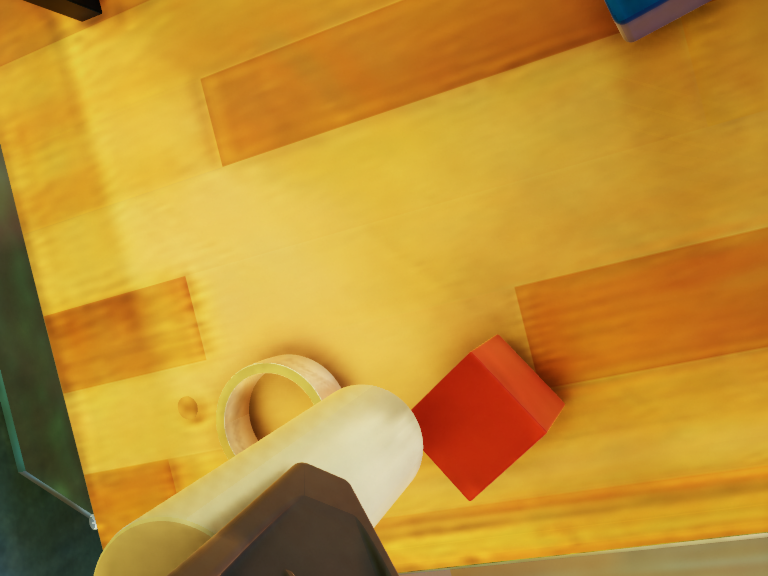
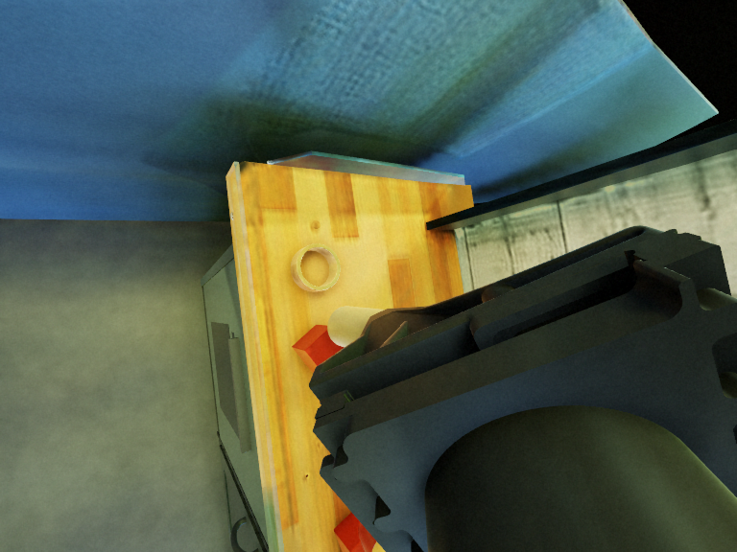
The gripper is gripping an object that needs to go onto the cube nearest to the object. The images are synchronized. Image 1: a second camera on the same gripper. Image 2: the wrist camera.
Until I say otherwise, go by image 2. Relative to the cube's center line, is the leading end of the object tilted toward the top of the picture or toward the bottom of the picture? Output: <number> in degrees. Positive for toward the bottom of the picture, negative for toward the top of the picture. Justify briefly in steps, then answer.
Leading end at [345, 325]
20 mm back along its center line: [359, 328]
If it were straight, that would be at [359, 326]
The difference has a component of 2.2 px toward the bottom of the picture
At about 1.51 px/mm, that's 2.2 / 1.51 = 1.5 mm
Its tail end leans asin(1.5 / 20) = 4° that way, so its leading end points toward the top of the picture
=> -4
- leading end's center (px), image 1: [367, 441]
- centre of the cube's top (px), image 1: [469, 427]
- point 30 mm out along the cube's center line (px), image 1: [433, 460]
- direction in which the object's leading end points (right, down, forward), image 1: [0.29, -0.11, 0.95]
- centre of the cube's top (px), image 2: [329, 351]
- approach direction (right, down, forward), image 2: [-0.55, 0.11, 0.83]
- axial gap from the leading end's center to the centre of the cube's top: 20.6 mm
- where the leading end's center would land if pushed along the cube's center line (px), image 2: [332, 325]
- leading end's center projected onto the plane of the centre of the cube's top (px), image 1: [396, 421]
